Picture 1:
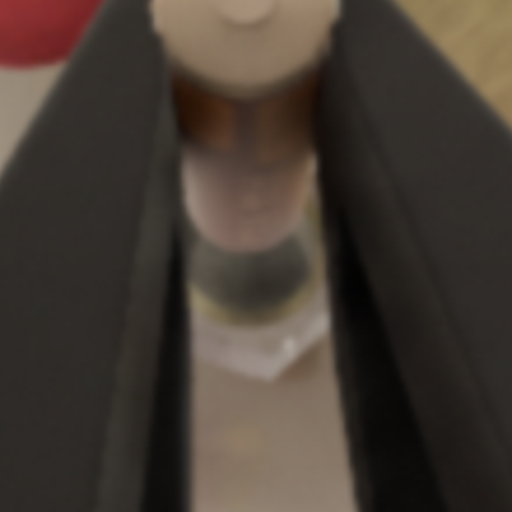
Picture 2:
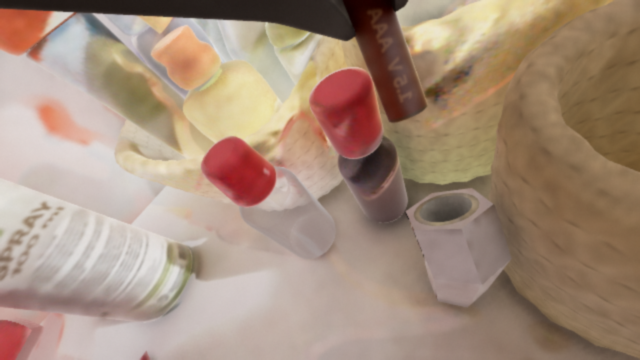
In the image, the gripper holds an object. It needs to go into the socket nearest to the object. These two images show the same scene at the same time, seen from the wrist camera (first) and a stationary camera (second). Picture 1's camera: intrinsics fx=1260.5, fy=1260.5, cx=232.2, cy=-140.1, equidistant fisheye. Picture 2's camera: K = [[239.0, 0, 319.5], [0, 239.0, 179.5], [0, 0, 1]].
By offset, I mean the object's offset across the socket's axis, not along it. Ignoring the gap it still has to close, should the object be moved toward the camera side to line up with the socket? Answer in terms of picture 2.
No
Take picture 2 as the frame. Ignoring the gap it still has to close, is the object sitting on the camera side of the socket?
Yes
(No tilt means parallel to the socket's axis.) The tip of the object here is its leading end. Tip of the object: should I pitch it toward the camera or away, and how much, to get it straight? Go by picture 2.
Toward, 2.4°
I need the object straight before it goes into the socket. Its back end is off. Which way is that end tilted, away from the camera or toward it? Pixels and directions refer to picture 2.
Toward the camera.
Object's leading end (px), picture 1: (246, 197)
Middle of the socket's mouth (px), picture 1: (248, 247)
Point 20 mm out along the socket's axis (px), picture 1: (248, 197)
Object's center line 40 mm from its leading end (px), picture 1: (245, 25)
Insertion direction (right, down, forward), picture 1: [0.01, 0.53, 0.85]
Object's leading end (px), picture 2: (408, 115)
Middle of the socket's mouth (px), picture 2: (444, 208)
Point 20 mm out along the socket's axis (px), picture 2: (422, 148)
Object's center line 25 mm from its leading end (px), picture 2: (371, 16)
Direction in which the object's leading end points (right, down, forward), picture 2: [0.45, 0.85, 0.27]
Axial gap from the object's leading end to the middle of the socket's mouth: 30.9 mm
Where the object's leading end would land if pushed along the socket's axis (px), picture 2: (445, 213)
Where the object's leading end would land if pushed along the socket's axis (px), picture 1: (247, 276)
